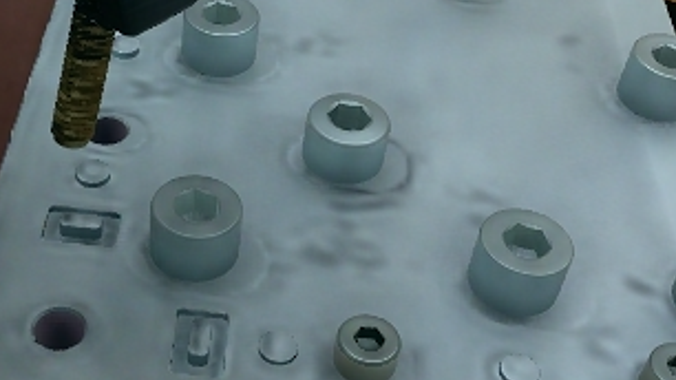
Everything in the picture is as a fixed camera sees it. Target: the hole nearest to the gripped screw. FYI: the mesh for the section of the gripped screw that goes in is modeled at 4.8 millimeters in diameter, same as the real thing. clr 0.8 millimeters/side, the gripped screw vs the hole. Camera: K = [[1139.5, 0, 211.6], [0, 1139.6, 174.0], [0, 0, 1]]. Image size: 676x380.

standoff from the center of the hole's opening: 30 mm
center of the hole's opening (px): [59, 328]
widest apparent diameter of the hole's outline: 51 px
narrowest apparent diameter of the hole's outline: 39 px
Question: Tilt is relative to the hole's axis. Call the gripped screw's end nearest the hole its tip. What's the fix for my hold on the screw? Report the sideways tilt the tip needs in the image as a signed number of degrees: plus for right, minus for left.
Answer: 11°
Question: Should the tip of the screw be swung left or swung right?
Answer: It should be swung right.
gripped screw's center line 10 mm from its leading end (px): [85, 64]
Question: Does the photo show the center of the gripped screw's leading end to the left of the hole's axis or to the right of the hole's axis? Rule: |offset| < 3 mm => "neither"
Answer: neither
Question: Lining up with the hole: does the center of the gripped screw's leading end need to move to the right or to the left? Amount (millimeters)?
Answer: 2 mm left
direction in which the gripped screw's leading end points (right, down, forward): [-0.23, 0.81, 0.53]
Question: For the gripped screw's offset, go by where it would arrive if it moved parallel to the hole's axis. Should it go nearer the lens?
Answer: Yes
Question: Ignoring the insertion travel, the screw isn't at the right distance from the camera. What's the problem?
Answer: It's too far from the camera.
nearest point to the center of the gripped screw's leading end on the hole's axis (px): [51, 156]
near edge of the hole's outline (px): [59, 349]
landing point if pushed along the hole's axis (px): [75, 312]
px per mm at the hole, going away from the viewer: 6.1
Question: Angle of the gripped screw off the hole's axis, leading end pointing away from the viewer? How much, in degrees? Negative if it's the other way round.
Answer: -9
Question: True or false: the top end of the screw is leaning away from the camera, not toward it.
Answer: True
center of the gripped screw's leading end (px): [70, 141]
